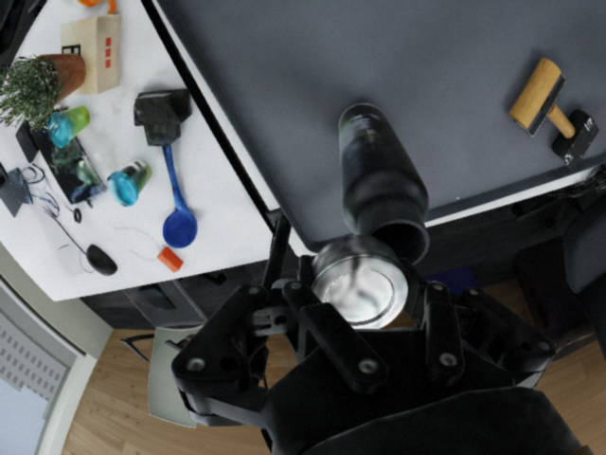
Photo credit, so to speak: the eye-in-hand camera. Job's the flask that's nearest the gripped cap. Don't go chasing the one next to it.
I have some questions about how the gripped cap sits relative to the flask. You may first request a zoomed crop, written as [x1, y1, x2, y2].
[230, 160, 460, 390]
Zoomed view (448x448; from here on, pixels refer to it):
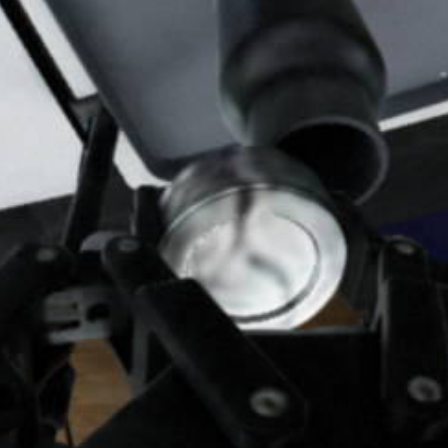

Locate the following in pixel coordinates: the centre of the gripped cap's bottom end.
(242, 226)

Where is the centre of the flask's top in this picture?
(322, 171)

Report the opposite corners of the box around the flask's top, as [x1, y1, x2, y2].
[253, 115, 388, 218]

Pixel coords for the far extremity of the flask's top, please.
(324, 218)

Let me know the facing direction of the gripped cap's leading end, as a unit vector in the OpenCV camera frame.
[0.03, -0.39, 0.92]

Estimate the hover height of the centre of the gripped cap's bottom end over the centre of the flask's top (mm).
22.6

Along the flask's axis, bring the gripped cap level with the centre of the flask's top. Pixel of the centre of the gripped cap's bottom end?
(240, 176)

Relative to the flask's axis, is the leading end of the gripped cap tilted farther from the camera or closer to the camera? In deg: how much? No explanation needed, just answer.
15 degrees farther

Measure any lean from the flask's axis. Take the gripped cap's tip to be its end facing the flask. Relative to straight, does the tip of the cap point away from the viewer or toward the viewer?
away

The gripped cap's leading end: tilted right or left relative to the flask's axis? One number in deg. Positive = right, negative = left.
-8

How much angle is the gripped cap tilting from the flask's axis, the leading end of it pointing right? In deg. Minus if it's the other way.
-8
